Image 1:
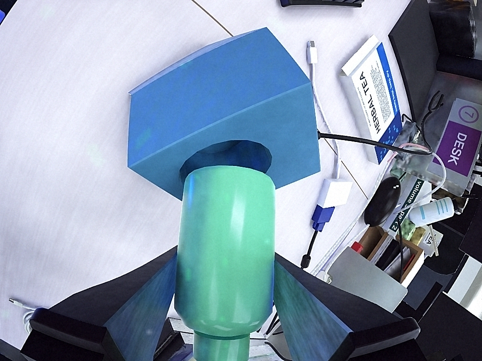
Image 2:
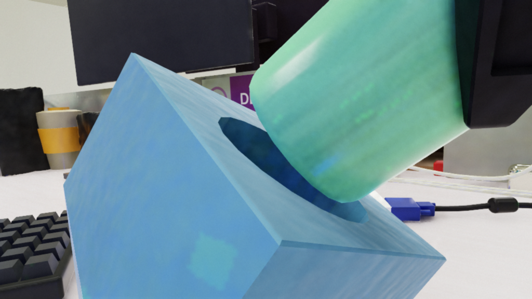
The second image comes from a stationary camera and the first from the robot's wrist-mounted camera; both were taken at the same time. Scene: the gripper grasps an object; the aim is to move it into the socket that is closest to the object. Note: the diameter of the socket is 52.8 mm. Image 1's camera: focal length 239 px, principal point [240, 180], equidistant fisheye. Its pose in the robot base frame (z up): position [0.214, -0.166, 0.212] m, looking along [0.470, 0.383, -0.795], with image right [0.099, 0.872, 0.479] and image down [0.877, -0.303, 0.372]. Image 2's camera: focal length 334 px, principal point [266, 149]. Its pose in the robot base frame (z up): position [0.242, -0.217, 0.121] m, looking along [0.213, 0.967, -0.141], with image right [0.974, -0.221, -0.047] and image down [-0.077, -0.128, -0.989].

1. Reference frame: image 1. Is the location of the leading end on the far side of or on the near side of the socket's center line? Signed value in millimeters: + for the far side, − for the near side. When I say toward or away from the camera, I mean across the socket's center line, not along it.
-2.6
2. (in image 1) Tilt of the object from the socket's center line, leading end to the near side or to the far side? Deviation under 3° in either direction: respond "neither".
near side
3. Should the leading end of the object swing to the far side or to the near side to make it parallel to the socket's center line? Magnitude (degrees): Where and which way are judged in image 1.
far side, 8°
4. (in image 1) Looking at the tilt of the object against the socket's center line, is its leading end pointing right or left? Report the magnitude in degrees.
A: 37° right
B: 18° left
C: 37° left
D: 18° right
D
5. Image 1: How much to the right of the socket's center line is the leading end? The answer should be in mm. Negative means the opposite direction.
0.4
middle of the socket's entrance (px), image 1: [226, 171]
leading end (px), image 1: [230, 182]
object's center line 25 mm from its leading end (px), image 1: [227, 229]
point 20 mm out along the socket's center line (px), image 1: [235, 203]
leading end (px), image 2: [303, 137]
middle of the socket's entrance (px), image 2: [294, 164]
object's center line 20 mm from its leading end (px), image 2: [358, 93]
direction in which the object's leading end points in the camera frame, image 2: [-0.71, 0.59, 0.38]
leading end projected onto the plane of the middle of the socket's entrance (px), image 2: [287, 161]
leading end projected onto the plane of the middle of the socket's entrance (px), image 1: [226, 169]
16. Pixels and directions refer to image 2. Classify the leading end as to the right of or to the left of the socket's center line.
left
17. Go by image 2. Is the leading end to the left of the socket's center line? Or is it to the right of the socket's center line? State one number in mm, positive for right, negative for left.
-2.3
